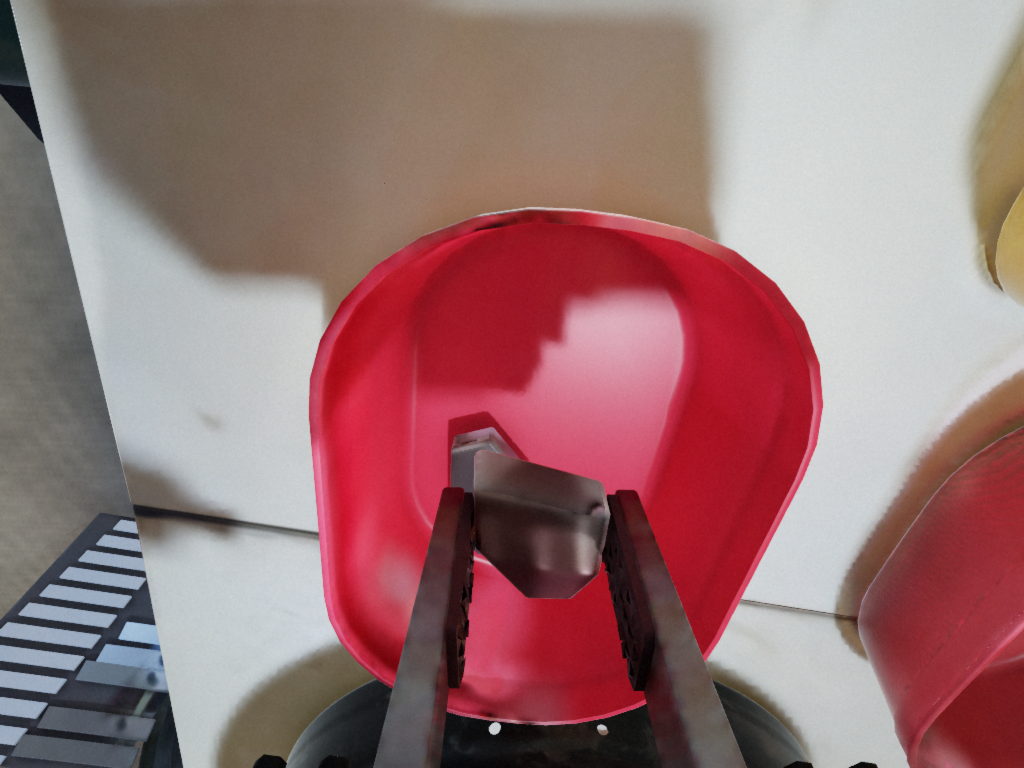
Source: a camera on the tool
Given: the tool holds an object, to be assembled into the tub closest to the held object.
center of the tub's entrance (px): [539, 545]
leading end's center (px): [538, 512]
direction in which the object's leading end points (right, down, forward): [0.02, -0.62, 0.78]
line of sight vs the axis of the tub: 46°
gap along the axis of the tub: 10.7 mm
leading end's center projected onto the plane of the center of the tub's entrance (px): [537, 486]
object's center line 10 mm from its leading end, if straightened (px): [538, 541]
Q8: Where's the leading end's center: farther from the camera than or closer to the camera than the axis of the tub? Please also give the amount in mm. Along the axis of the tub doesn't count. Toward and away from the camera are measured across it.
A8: 22.9 mm closer
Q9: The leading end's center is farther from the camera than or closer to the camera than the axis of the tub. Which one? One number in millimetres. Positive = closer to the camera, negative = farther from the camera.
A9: 22.9
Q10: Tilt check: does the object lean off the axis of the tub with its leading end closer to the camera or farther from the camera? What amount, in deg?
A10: 10° closer
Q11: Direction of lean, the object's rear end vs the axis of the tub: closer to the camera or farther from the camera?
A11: farther
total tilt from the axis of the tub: 10°
